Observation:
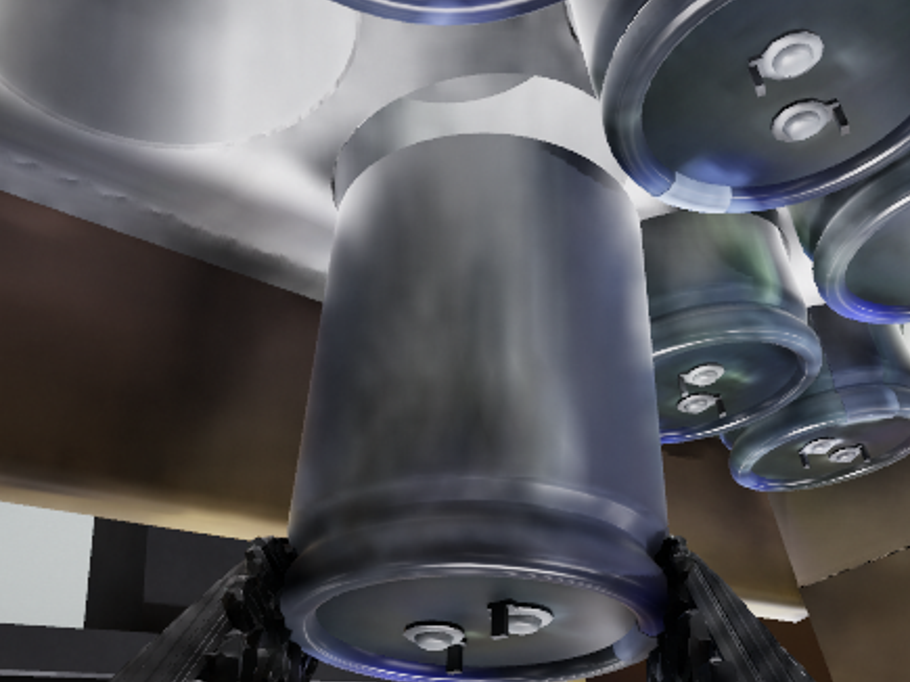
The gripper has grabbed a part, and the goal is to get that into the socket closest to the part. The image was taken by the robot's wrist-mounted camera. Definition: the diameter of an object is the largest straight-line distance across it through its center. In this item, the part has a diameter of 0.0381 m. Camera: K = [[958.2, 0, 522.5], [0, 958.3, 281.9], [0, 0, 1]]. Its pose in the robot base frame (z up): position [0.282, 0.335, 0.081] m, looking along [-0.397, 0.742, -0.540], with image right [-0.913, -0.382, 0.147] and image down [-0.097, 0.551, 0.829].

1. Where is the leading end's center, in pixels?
(489, 235)

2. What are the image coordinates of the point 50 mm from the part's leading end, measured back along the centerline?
(477, 637)

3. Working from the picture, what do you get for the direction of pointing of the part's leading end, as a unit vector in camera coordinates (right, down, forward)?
[0.00, -0.80, 0.60]

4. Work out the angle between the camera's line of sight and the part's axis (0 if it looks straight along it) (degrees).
50°

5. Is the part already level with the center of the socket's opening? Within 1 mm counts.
no

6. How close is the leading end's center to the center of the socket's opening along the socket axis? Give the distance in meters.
0.0100 m

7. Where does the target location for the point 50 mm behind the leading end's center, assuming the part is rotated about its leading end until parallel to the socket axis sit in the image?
(554, 641)

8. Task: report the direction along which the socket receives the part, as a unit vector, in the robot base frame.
[0.00, 0.00, -1.00]

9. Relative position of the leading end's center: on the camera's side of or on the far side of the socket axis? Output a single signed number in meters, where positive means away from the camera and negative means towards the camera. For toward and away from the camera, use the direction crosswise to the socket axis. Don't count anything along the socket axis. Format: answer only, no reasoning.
-0.0019

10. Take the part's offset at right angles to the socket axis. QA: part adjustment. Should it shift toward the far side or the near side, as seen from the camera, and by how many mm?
Far side, 1.9 mm

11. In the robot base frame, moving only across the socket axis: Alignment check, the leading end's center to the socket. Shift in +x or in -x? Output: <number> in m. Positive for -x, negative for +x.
+0.0011

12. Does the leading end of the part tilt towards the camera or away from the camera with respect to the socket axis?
away

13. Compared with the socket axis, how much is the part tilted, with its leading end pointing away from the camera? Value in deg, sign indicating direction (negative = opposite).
+5

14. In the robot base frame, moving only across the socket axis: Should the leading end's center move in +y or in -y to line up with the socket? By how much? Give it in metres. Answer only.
+y, 0.0016 m

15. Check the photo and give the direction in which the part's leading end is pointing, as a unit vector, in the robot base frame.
[-0.16, 0.01, -0.99]

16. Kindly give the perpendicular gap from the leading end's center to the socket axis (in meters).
0.0020 m
